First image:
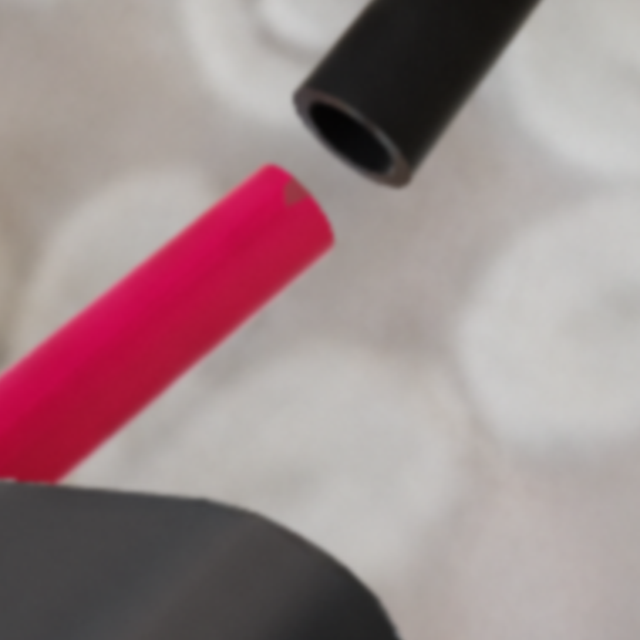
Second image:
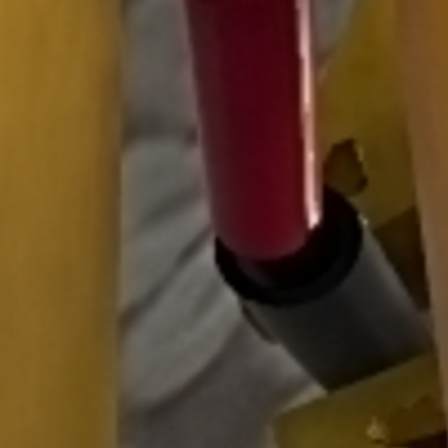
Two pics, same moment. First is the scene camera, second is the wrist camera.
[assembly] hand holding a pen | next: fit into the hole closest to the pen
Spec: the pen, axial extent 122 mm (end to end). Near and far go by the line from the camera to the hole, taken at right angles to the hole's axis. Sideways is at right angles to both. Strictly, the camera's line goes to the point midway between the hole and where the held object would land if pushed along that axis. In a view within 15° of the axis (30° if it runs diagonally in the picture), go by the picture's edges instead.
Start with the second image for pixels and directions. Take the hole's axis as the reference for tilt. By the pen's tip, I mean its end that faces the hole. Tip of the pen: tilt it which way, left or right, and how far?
12.8° to the right
